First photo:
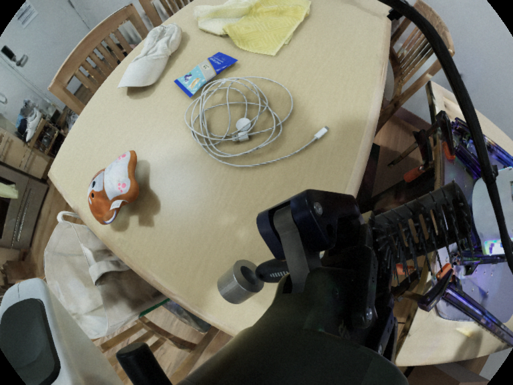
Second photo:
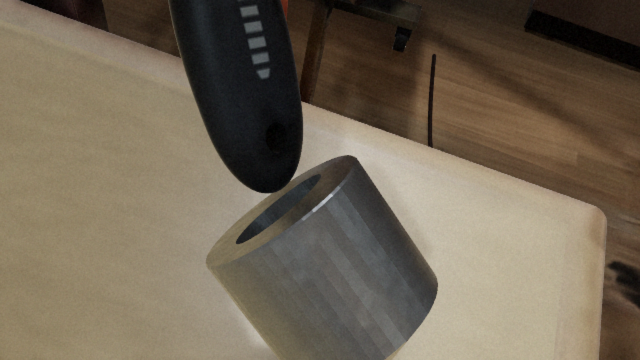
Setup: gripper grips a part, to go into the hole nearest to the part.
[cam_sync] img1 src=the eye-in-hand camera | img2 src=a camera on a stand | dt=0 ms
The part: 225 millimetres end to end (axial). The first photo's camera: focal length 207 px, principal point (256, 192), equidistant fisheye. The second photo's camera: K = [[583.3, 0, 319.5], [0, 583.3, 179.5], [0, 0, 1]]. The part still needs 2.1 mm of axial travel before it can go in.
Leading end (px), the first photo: (256, 274)
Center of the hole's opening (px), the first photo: (249, 275)
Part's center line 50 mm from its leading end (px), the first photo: (289, 268)
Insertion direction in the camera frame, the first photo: [-0.59, 0.69, 0.42]
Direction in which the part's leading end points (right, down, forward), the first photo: [-0.69, 0.39, 0.60]
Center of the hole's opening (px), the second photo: (279, 207)
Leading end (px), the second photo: (274, 192)
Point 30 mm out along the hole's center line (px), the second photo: (206, 107)
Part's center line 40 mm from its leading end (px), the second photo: (235, 40)
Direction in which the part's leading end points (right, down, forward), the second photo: [0.24, 0.96, 0.17]
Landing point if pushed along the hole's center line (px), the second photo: (279, 198)
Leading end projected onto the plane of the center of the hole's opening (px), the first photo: (255, 275)
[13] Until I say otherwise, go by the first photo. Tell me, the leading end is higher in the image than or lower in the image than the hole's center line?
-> Lower
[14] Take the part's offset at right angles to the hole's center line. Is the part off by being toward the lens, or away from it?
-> Away from the lens, 8.1 mm.
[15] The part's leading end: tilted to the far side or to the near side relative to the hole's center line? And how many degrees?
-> Far side, 8°
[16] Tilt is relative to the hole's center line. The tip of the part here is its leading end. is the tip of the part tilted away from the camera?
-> yes
